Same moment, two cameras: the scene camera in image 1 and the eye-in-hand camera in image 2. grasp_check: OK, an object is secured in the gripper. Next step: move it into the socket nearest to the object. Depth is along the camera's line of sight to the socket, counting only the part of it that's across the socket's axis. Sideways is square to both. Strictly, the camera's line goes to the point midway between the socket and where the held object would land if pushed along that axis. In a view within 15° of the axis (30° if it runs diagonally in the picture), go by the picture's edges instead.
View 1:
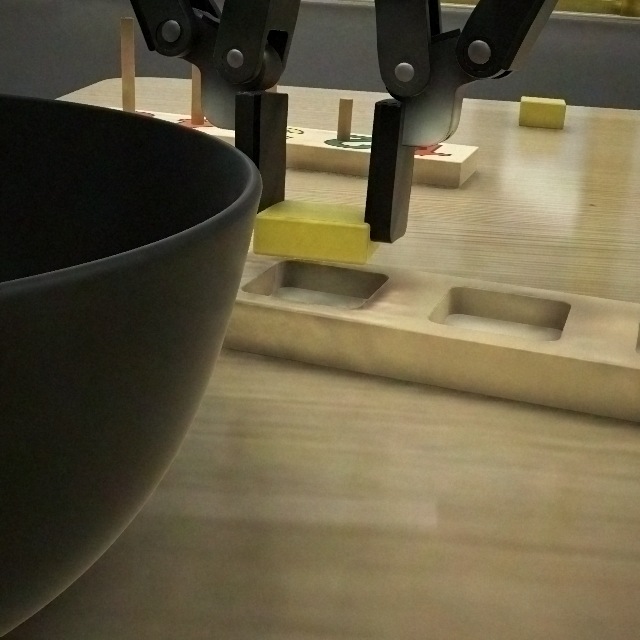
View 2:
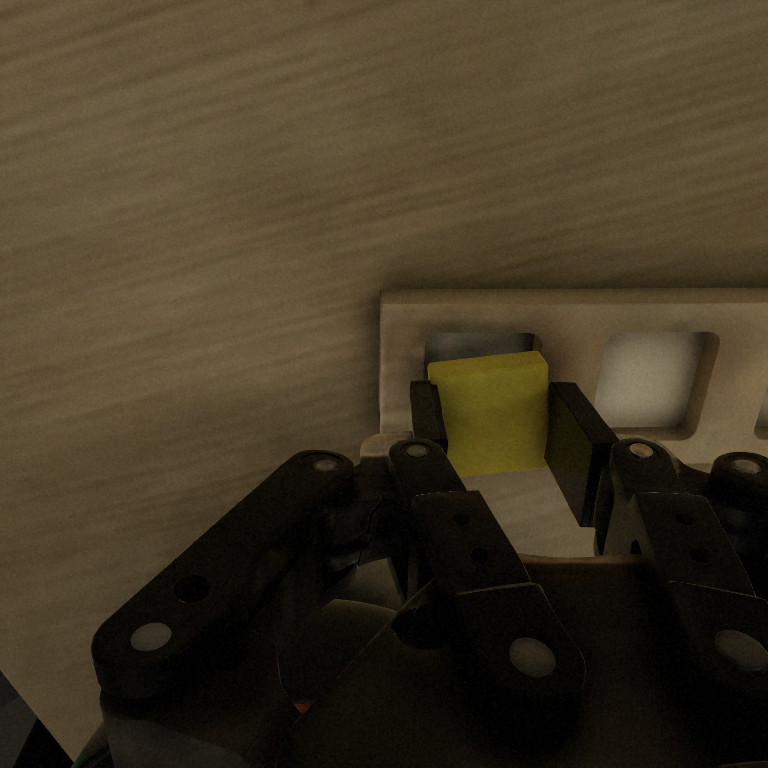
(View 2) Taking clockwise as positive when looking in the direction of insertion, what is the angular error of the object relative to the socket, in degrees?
-7°
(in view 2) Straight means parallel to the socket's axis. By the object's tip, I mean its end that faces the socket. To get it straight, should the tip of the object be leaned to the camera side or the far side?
Lean it 4° to the camera side.
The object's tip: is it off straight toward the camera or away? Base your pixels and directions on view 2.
Away, by 4°.
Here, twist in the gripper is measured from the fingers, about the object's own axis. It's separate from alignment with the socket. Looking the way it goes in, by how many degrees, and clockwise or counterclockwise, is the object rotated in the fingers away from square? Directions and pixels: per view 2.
It's rotated 7° counterclockwise away from square.
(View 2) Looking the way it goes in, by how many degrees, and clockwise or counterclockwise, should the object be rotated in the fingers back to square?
It should be rotated 7° clockwise back to square.
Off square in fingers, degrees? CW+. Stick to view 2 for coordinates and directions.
-7°
